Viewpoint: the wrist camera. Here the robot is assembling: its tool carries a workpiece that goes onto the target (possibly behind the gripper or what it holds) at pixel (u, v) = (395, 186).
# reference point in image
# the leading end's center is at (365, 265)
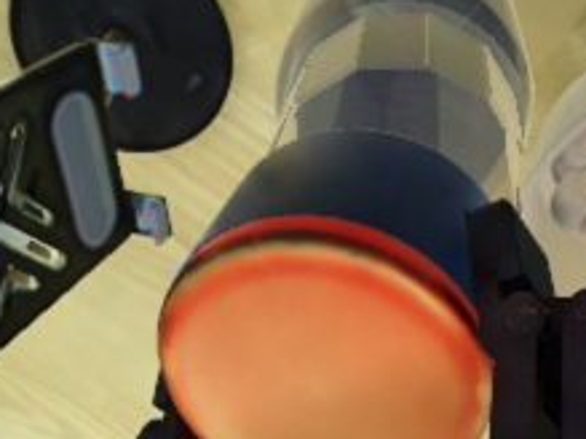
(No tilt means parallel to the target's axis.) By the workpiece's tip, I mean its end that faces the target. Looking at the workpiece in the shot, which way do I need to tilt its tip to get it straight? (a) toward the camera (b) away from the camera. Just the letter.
a
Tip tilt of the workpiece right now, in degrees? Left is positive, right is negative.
-8°
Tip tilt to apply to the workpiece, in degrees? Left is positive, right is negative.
+8°
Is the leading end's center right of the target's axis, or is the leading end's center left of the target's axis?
left
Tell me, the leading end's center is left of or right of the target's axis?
left
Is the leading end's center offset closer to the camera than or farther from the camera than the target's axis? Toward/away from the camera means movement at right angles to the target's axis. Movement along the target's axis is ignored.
farther
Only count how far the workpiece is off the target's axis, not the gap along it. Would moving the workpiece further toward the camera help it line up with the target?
Yes
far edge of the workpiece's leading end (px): (353, 378)
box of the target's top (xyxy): [267, 61, 525, 290]
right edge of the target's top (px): (525, 199)
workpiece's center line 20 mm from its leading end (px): (344, 317)
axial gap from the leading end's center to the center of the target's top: 11.3 mm
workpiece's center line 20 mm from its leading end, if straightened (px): (358, 323)
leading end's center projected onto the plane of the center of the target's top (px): (369, 237)
